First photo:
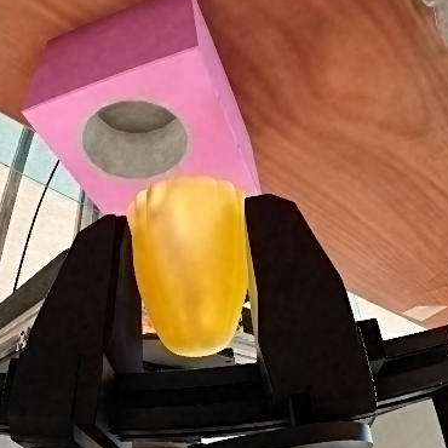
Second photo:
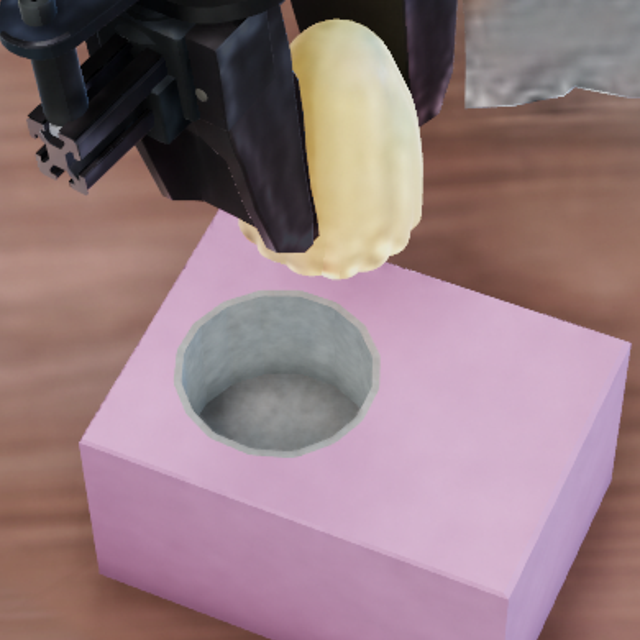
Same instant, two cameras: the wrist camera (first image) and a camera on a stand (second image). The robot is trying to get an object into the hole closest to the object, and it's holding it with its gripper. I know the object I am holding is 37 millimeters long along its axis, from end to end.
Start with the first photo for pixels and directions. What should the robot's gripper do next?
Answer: Swing the object's back end 5.1 degrees toward the camera, pivoting on its leading end. Move the object 14.7 mm left and 3.4 mm away from the camera. Then push it straight in.
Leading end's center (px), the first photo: [187, 210]
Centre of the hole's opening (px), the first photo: [134, 143]
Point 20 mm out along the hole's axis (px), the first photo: [131, 193]
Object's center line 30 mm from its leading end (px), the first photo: [195, 323]
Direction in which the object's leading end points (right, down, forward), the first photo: [-0.04, -0.77, 0.63]
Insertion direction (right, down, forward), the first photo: [-0.03, -0.72, 0.70]
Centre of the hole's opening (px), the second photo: [276, 372]
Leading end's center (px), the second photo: [325, 202]
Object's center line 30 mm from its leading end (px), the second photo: [338, 80]
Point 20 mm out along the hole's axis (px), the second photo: [273, 297]
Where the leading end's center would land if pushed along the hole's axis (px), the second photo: [327, 312]
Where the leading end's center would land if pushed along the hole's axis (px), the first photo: [183, 134]
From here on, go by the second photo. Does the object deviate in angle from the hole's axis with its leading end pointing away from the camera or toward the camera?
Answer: Away
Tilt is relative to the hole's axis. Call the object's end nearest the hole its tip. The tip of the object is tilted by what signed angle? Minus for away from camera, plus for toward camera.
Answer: -3.0°
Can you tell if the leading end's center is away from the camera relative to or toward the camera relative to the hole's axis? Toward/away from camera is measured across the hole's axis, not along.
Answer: Away
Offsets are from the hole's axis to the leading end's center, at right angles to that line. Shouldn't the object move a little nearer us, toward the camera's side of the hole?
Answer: Yes
